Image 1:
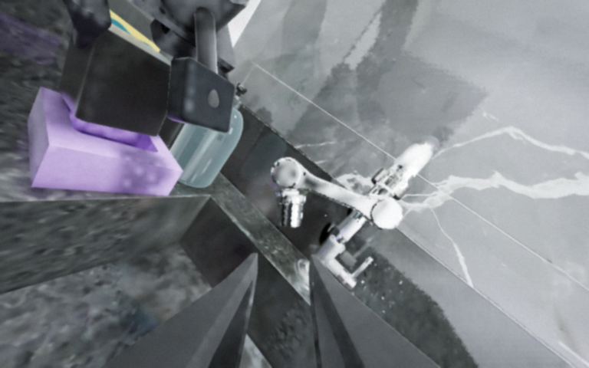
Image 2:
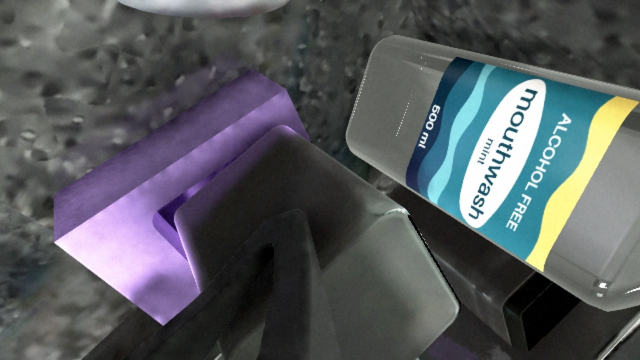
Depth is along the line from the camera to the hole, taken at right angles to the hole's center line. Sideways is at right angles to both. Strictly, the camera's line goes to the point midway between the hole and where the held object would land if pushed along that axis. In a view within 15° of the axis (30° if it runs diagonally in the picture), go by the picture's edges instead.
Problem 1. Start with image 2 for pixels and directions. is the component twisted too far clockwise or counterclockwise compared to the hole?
counterclockwise

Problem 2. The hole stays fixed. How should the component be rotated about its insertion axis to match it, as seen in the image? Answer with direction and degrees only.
clockwise 7 degrees

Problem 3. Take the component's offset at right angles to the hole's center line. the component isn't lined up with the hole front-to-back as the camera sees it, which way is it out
forward, toward the camera

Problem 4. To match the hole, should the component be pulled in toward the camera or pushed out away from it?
Pushed out

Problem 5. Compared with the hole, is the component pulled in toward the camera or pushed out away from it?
Pulled in

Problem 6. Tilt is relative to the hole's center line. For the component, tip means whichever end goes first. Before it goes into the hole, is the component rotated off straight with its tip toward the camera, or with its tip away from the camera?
It's rotated with its tip away from the camera.

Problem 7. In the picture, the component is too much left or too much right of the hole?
Too much right

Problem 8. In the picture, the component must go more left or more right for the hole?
More left
